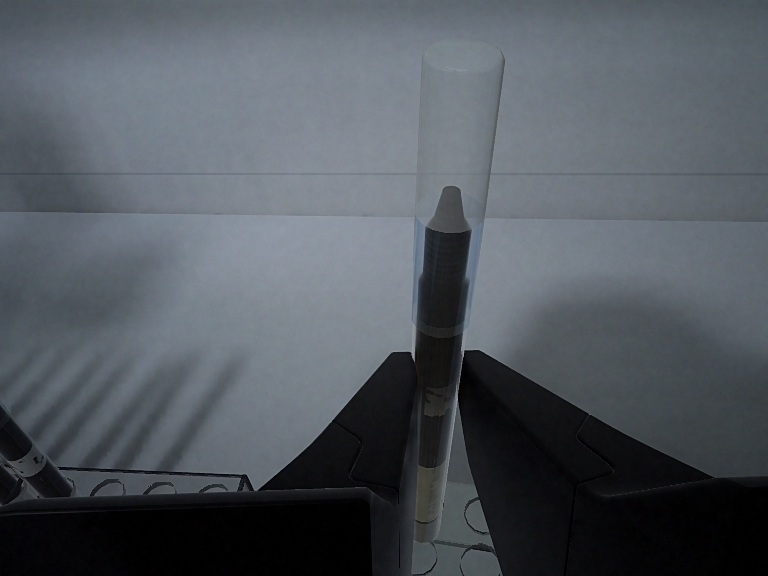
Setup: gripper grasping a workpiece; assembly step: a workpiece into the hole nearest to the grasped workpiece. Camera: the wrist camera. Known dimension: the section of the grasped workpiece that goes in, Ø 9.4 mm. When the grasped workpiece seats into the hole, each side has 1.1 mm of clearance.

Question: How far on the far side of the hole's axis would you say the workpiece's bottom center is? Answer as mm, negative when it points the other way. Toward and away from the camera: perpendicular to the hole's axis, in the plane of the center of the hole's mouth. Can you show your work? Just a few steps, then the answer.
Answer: Bottom at [422, 527], hole at [417, 554]
Gap along the axis ≈ 18.3 mm
Pushed straight in, it lands at [426, 555]
Its miss has a component of 2.5 px closer to the camera
Scale that way ≈ 3.4 px/mm
Offset = 2.5 / 3.4 = 0.7 mm
Answer: -0.7

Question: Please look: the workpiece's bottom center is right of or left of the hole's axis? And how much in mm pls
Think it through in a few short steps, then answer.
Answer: Bottom at [422, 527], hole at [417, 554]
Gap along the axis ≈ 18.3 mm
Pushed straight in, it lands at [426, 555]
Its miss has a component of 8.6 px right
Scale that way ≈ 3.33 px/mm
Offset = 8.6 / 3.33 = 2.6 mm
Answer: 2.6 mm right

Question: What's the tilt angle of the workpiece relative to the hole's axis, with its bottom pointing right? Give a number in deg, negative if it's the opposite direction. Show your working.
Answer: Bottom at [422, 527]
50 mm back along its center line: [430, 429]
If it were straight, that would be at [409, 422]
The difference has a component of 20.0 px right
At about 4.59 px/mm, that's 20.0 / 4.59 = 4.4 mm
Its upper end leans asin(4.4 / 50) = 5° that way, so its bottom points left
Answer: -5

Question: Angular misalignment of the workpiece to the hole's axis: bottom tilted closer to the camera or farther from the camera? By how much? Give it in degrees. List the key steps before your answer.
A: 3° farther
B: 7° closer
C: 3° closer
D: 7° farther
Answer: Bottom at [422, 527]
50 mm back along its center line: [430, 429]
If it were straight, that would be at [409, 422]
The difference has a component of 9.1 px closer to the camera
At about 3.9 px/mm, that's 9.1 / 3.9 = 2.3 mm
Its upper end leans asin(2.3 / 50) = 3° that way, so its bottom points farther from the camera
Answer: A
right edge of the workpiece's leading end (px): [439, 525]
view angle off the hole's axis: 23°
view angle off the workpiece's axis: 23°
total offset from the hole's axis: 2.7 mm
